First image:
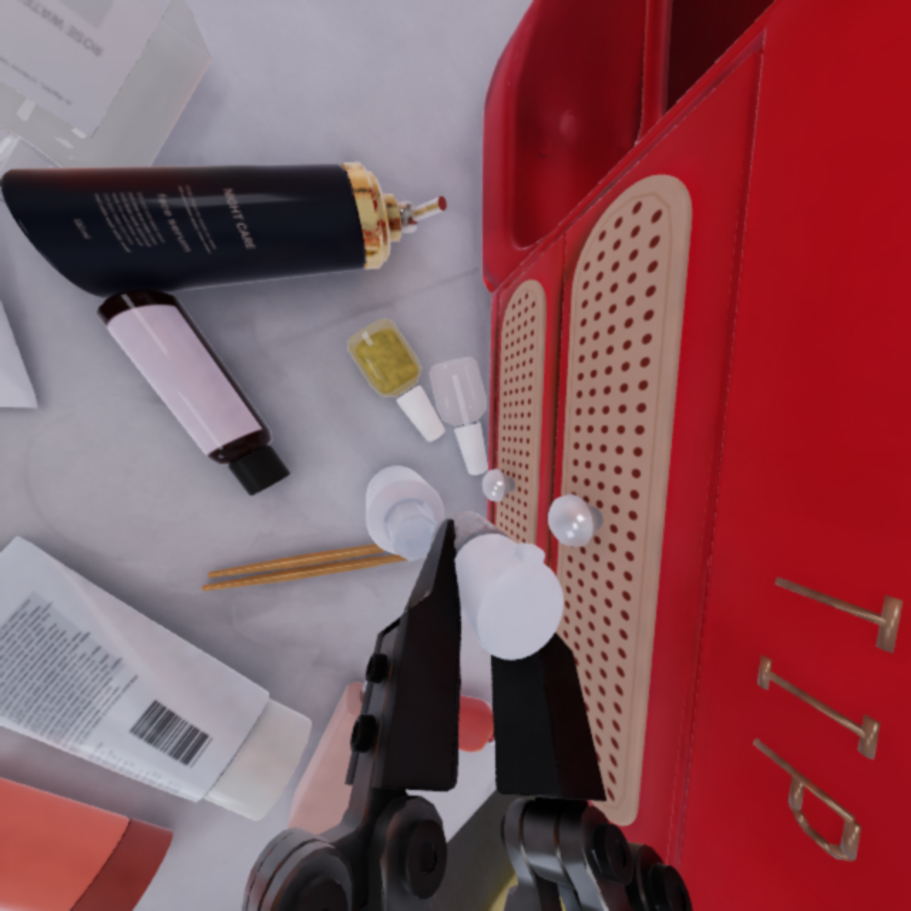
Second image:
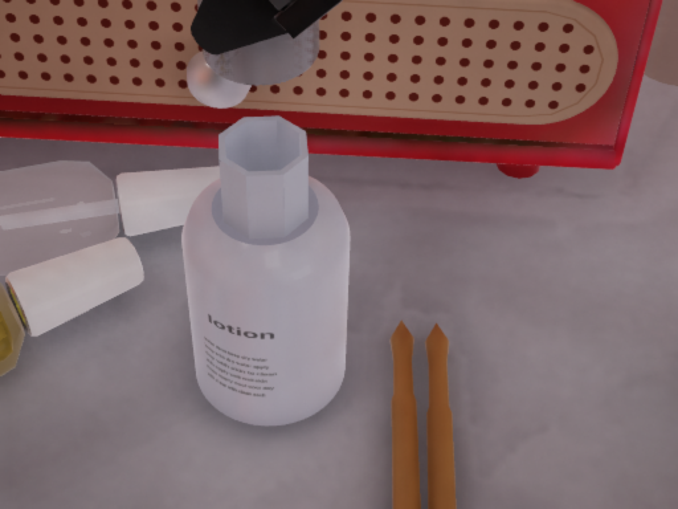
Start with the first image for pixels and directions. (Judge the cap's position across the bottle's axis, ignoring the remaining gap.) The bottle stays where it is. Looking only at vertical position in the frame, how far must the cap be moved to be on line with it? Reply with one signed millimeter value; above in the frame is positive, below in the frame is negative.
-1.4 mm
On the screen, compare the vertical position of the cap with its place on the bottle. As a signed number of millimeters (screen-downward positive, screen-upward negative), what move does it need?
+1.4 mm
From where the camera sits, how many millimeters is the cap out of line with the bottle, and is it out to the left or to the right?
15.2 mm, to the right
